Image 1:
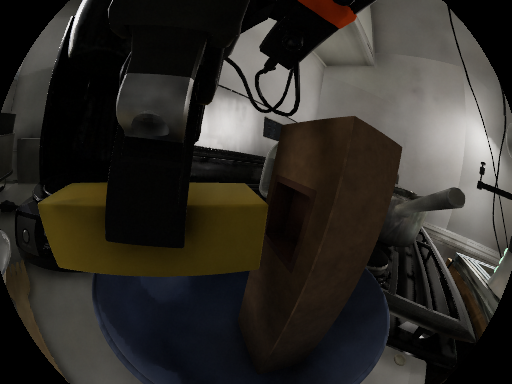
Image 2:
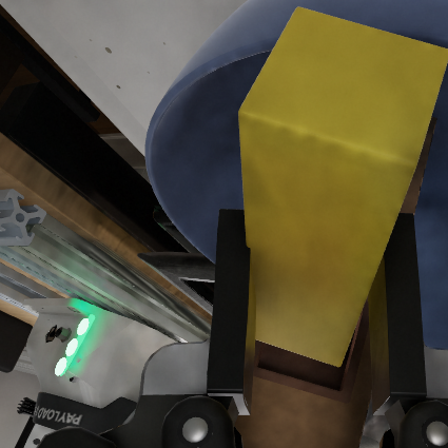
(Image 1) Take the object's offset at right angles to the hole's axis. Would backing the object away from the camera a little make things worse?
No
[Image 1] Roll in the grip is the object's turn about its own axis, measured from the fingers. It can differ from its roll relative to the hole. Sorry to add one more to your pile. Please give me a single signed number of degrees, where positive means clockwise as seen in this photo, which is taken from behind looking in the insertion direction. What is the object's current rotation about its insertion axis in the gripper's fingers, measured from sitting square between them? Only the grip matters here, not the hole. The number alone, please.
18
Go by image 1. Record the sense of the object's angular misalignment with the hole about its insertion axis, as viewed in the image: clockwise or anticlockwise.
clockwise
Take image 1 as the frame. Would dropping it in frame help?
No
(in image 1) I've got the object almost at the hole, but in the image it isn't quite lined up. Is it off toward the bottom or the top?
bottom
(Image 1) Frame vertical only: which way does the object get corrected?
Toward the top
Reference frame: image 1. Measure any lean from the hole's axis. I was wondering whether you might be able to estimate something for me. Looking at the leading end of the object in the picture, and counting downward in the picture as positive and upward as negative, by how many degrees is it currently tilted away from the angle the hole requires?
-7°
